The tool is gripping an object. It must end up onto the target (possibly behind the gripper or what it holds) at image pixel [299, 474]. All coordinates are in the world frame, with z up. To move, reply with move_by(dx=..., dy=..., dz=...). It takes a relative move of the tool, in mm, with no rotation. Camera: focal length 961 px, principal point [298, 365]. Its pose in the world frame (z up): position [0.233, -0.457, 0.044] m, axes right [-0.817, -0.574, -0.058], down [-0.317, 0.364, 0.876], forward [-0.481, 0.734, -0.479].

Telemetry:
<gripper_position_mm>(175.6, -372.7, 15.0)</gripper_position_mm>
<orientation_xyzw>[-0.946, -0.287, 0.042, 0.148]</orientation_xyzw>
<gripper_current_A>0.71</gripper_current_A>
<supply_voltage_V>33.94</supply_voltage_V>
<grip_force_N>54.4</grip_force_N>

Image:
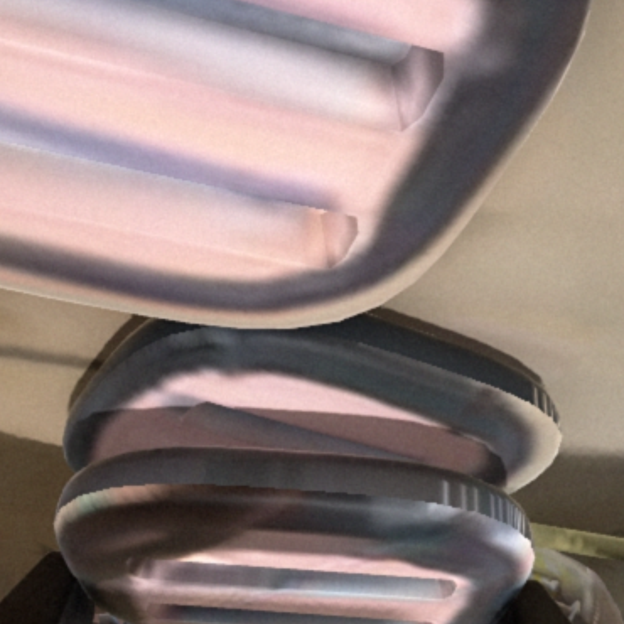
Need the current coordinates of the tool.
(175.6, -372.7, 15.0)
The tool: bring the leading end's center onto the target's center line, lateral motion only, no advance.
move_by(dx=2.4, dy=-3.8, dz=0.0)
